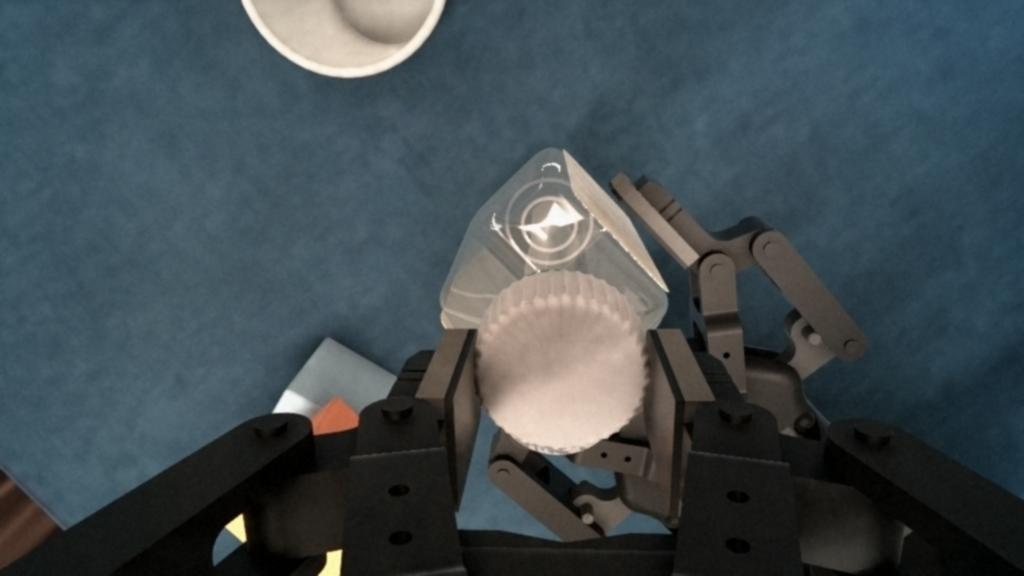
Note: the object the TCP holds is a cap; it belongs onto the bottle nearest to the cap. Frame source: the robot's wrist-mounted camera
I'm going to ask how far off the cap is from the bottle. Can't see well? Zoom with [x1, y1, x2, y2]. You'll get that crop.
[320, 120, 720, 520]
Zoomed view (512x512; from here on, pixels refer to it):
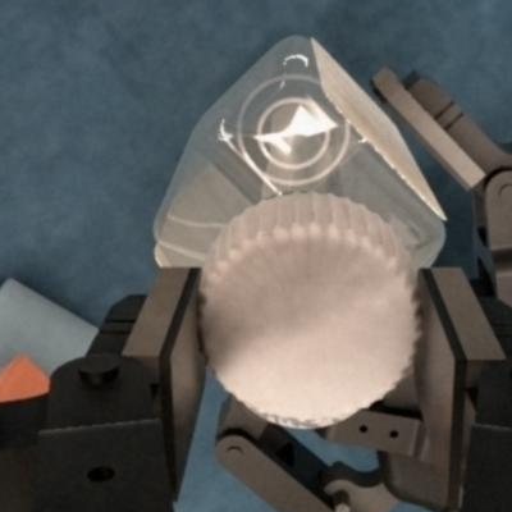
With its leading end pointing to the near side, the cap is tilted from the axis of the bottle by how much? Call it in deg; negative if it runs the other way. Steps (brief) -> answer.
Leading end at (307, 288)
10 mm back along its center line: (307, 318)
If it were straight, that would be at (308, 312)
The difference has a component of 5.8 px to the far side
At about 5.71 px/mm, that's 5.8 / 5.71 = 1.0 mm
Its tail end leans asin(1.0 / 10) = 6° that way, so its leading end points to the near side
So: +6
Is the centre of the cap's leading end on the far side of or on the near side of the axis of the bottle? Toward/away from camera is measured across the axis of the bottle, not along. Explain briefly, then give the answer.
Leading end at (307, 288), bottle at (304, 357)
Gap along the axis ≈ 9.5 mm
Pushed straight on, it lands at (306, 269)
Its miss has a component of 87.9 px to the near side
Scale that way ≈ 5.01 px/mm
Offset = 87.9 / 5.01 = 17.5 mm
So: Near side
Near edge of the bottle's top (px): (300, 281)
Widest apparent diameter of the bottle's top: 163 px
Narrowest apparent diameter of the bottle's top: 145 px
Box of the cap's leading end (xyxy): [200, 189, 415, 379]
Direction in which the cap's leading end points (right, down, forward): [0.05, -0.40, 0.92]
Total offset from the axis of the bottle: 17.6 mm
